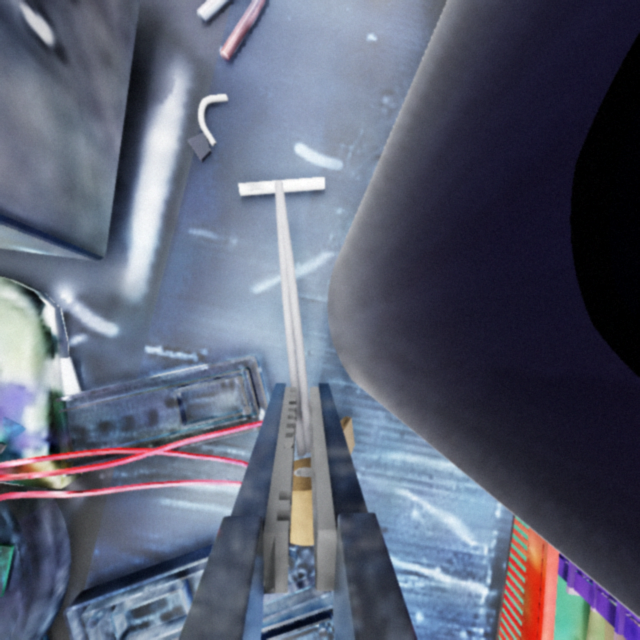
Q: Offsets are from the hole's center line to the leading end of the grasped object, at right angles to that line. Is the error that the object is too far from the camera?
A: Yes
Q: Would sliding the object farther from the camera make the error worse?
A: Yes
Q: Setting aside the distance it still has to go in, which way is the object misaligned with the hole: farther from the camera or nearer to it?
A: Farther
